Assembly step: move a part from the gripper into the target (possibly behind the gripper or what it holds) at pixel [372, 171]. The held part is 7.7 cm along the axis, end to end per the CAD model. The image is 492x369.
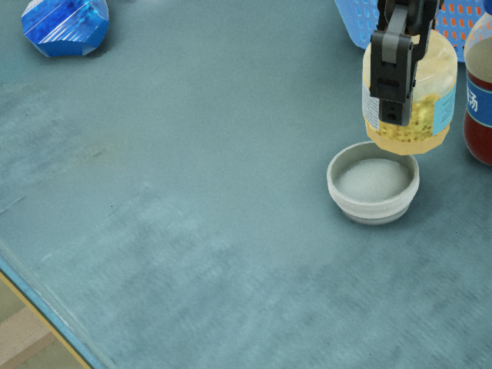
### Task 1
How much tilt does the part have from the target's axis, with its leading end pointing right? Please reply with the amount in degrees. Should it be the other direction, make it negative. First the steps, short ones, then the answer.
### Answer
Leading end at [406, 124]
10 mm back along its center line: [407, 115]
If it were straight, that would be at [406, 114]
The difference has a component of 1.0 px right
At about 1.36 px/mm, that's 1.0 / 1.36 = 0.7 mm
Its back end leans asin(0.7 / 10) = 4° that way, so its leading end points left
Answer: -4

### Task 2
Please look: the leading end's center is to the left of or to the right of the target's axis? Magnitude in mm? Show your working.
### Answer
Leading end at [406, 124], target at [372, 171]
Gap along the axis ≈ 32.2 mm
Pushed straight in, it lands at [408, 155]
Its miss has a component of 37.0 px right
Scale that way ≈ 1.32 px/mm
Offset = 37.0 / 1.32 = 28.0 mm
Answer: Right, 28.0 mm

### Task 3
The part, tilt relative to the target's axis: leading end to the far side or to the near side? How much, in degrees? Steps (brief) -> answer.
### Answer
Leading end at [406, 124]
10 mm back along its center line: [407, 115]
If it were straight, that would be at [406, 114]
The difference has a component of 0.7 px to the near side
At about 0.89 px/mm, that's 0.7 / 0.89 = 0.8 mm
Its back end leans asin(0.8 / 10) = 5° that way, so its leading end points to the far side
Answer: Far side, 5°

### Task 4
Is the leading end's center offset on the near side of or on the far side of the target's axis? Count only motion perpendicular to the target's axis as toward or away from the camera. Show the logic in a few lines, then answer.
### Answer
Leading end at [406, 124], target at [372, 171]
Gap along the axis ≈ 32.2 mm
Pushed straight in, it lands at [408, 155]
Its miss has a component of 13.2 px to the far side
Scale that way ≈ 0.91 px/mm
Offset = 13.2 / 0.91 = 14.5 mm
Answer: Far side

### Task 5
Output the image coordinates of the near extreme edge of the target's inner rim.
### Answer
[374, 201]

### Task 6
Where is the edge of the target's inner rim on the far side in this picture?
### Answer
[371, 142]

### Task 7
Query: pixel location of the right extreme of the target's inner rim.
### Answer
[415, 168]

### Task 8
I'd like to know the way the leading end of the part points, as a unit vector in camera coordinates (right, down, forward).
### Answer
[0.06, 0.66, 0.75]

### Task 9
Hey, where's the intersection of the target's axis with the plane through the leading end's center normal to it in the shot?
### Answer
[370, 140]
